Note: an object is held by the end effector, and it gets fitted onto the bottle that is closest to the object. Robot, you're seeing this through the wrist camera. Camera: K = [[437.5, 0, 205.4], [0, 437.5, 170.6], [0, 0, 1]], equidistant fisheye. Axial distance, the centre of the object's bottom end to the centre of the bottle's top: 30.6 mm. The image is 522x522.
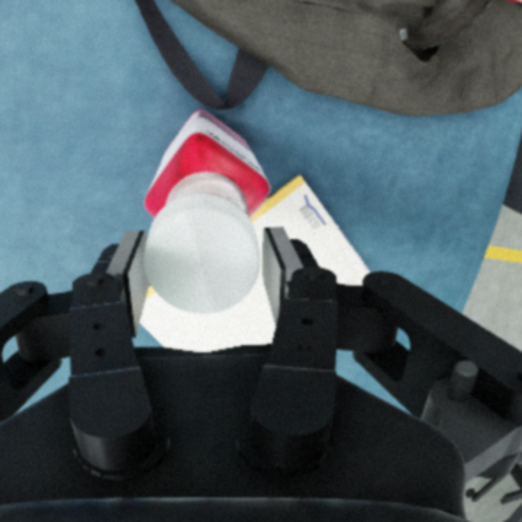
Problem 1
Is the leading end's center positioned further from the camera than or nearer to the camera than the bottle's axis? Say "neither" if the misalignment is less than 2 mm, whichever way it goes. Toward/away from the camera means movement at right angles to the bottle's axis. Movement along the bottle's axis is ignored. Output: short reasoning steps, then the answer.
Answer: Leading end at (202, 244), bottle at (207, 227)
Gap along the axis ≈ 30.6 mm
Pushed straight on, it lands at (202, 217)
Its miss has a component of 10.0 px nearer to the camera
Scale that way ≈ 2.11 px/mm
Offset = 10.0 / 2.11 = 4.7 mm
So: Nearer
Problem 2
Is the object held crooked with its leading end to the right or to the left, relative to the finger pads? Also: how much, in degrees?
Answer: 0°
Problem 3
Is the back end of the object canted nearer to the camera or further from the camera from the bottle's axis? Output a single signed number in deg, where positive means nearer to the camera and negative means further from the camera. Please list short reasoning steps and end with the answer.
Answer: Leading end at (202, 244)
10 mm back along its center line: (202, 255)
If it were straight, that would be at (202, 255)
The difference has a component of 0.2 px nearer to the camera
At about 2.56 px/mm, that's 0.2 / 2.56 = 0.1 mm
Its back end leans asin(0.1 / 10) = 1° that way, so its leading end points further from the camera
So: +1
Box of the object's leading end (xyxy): [149, 191, 256, 292]
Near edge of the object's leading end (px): (201, 191)
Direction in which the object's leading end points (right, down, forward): [0.00, -0.23, 0.97]
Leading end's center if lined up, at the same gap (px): (207, 255)
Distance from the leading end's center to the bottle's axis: 5.1 mm
